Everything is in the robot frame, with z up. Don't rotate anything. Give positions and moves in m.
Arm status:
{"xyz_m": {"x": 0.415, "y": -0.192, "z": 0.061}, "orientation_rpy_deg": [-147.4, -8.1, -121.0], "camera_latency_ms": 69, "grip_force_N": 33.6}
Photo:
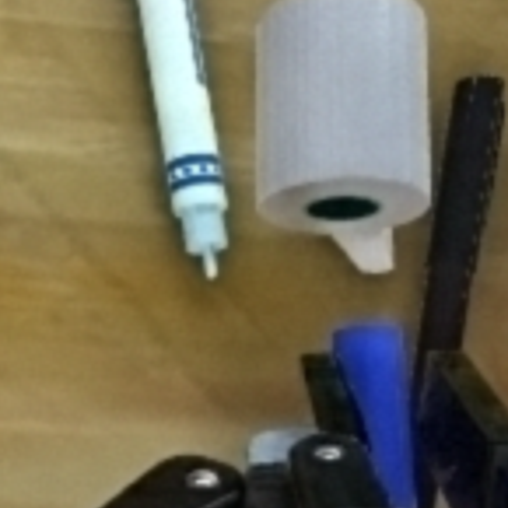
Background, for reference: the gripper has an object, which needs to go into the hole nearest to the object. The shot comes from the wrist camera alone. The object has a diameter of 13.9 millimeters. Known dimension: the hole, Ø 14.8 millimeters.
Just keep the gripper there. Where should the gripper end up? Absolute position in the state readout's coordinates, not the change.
{"x": 0.415, "y": -0.192, "z": 0.061}
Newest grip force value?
33.6 N
